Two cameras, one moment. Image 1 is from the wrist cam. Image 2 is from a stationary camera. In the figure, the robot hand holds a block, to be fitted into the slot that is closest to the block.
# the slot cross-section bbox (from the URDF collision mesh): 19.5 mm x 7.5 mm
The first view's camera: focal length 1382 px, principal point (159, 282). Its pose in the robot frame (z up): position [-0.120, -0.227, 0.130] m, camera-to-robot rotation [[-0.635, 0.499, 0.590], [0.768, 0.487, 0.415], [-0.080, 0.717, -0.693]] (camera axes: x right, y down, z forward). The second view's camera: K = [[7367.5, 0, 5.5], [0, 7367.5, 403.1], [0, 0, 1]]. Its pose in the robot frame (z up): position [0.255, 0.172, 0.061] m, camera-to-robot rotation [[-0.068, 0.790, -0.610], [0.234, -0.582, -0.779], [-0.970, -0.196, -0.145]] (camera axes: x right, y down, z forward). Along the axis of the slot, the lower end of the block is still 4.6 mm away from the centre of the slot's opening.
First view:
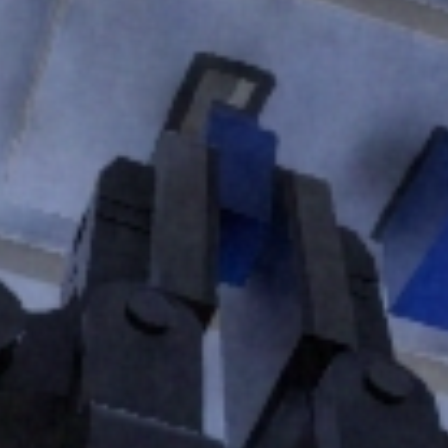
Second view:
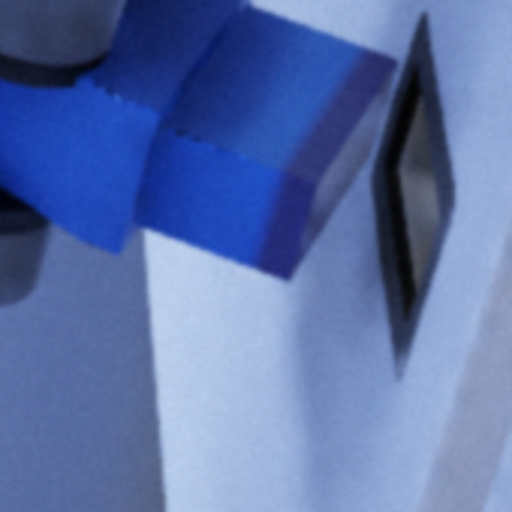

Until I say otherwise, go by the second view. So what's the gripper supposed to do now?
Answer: Tilt the block's back end 8° toward the bottom of the picture and 17° to the near side, pivoting on its leading end. Shift the block 3.0 mm to the far side. Then slide it straight in.

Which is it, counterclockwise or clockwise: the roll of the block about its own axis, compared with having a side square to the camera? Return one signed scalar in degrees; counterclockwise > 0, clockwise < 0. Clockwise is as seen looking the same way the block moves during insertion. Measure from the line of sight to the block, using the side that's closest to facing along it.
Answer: -28
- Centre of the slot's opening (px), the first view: (208, 127)
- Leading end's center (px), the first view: (212, 164)
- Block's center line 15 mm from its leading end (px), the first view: (218, 208)
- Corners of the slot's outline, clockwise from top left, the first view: (206, 67), (257, 83), (211, 182), (162, 168)
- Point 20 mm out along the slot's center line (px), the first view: (200, 224)
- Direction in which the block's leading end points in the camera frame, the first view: [-0.02, -0.46, 0.89]
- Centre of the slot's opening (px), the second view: (411, 190)
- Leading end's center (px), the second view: (345, 169)
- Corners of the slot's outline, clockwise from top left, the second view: (416, 55), (441, 217), (405, 328), (382, 163)
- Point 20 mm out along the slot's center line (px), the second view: (79, 121)
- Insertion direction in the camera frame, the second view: [0.97, 0.20, 0.15]
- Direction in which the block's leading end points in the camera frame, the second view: [0.93, 0.35, -0.15]
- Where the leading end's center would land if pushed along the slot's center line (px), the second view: (422, 185)
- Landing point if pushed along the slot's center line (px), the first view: (214, 143)

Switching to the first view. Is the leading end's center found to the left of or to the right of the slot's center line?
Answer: Right

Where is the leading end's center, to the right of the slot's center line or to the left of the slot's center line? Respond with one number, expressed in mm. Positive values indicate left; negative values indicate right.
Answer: -1.0
